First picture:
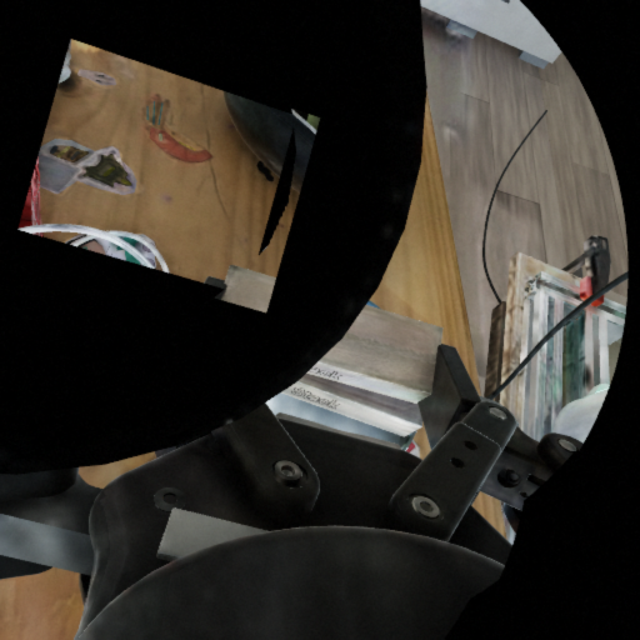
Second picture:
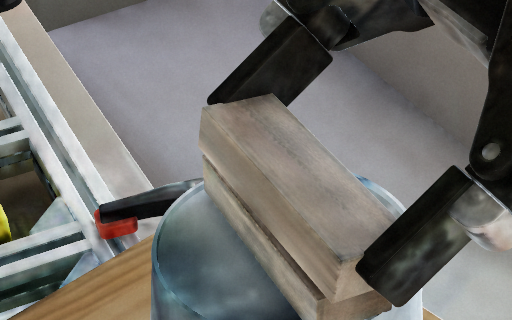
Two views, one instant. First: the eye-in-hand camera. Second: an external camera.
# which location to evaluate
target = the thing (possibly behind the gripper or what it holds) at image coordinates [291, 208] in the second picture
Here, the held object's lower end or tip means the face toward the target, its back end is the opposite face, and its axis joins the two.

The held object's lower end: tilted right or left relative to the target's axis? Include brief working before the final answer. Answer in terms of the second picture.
Lower end at (295, 209)
10 mm back along its center line: (300, 181)
If it were straight, that would be at (295, 181)
The difference has a component of 4.9 px right
At about 3.55 px/mm, that's 4.9 / 3.55 = 1.4 mm
Its back end leans asin(1.4 / 10) = 8° that way, so its lower end points left
Final answer: Left
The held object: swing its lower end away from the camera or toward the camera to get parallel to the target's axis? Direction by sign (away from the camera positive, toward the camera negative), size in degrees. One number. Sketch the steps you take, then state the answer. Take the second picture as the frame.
Lower end at (295, 209)
10 mm back along its center line: (300, 181)
If it were straight, that would be at (295, 181)
The difference has a component of 0.4 px away from the camera
At about 2.18 px/mm, that's 0.4 / 2.18 = 0.2 mm
Its back end leans asin(0.2 / 10) = 1° that way, so its lower end points toward the camera
Final answer: 1
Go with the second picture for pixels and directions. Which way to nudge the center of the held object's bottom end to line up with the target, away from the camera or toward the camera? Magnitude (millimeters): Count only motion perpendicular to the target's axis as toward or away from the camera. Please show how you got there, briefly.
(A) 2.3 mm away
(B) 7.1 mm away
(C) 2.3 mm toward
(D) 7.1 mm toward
The second picture: lower end at (295, 209), target at (291, 208)
The first picture: lower end at (322, 343), target at (333, 361)
Let g be the gap along the axis, d the offset away from the second picture's camera, and s the offset to the right in the second picture
s ≈ 1.2 mm
In the second picture it looks -0.1 mm out along the axis: 0.77 g + 0.63 d = -0.1
In the first picture it looks -7.2 mm across the axis (right is positive): 1.0 d - 0.07 s = -7.2
Solving: g = 5.7 mm, d = -7.1 mm
Final answer: B
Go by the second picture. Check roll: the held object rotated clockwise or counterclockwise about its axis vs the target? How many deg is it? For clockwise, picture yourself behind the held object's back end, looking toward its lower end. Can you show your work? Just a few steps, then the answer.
Across its lower end, its midline runs from (258, 219) to (330, 199)
Matched to the target, that would run from (257, 217) to (332, 200)
So it's rolled about 4° counterclockwise
Final answer: 4 deg counterclockwise
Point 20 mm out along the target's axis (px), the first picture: (353, 338)
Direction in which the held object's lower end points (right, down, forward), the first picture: [-0.22, 0.34, 0.91]
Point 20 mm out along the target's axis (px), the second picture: (291, 154)
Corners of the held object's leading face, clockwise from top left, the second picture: (196, 146), (265, 130), (407, 279), (331, 305)
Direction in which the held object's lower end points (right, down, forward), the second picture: [-0.12, 0.80, 0.58]
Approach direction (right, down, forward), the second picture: [0.02, 0.80, 0.60]
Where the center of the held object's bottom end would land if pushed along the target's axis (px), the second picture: (295, 224)
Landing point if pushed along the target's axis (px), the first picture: (317, 349)
